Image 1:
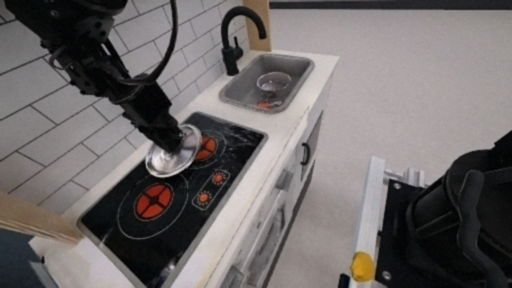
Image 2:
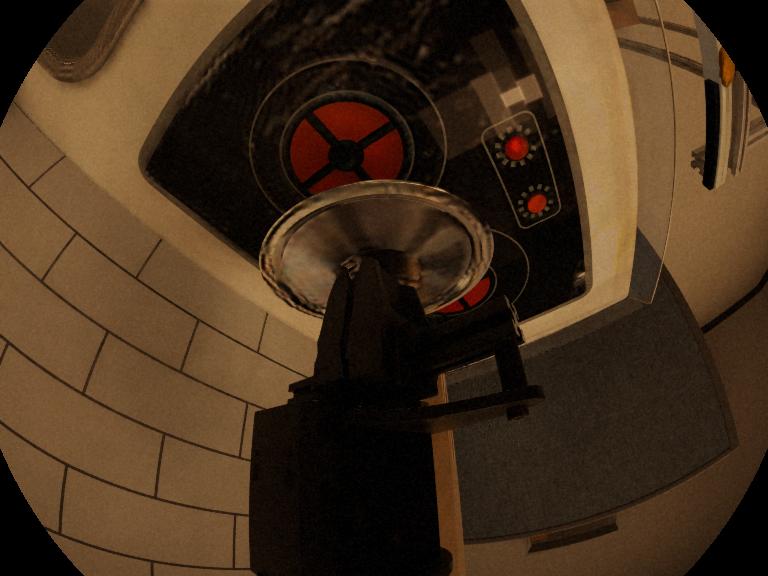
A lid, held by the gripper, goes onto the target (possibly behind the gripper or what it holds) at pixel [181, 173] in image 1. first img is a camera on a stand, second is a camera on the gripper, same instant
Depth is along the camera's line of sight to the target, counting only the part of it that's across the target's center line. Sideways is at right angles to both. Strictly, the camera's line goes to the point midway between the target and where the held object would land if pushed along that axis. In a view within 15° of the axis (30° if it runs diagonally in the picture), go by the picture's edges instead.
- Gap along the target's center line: 35.4 mm
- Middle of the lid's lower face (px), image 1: (174, 149)
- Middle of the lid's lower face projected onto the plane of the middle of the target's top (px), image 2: (377, 221)
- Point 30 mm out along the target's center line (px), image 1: (173, 163)

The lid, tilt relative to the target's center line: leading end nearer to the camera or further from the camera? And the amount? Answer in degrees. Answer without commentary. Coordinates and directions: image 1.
0°
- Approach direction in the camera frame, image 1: [0.13, 0.64, 0.76]
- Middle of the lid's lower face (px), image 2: (378, 270)
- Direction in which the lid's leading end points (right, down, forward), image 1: [0.25, 0.52, 0.81]

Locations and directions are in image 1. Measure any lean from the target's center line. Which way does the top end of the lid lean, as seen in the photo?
Left

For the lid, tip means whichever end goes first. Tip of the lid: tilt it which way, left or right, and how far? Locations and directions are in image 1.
10° to the left
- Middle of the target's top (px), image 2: (419, 233)

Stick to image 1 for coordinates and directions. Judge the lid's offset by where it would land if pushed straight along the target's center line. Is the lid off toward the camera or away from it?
away

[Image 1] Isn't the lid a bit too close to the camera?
No
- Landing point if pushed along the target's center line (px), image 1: (183, 161)
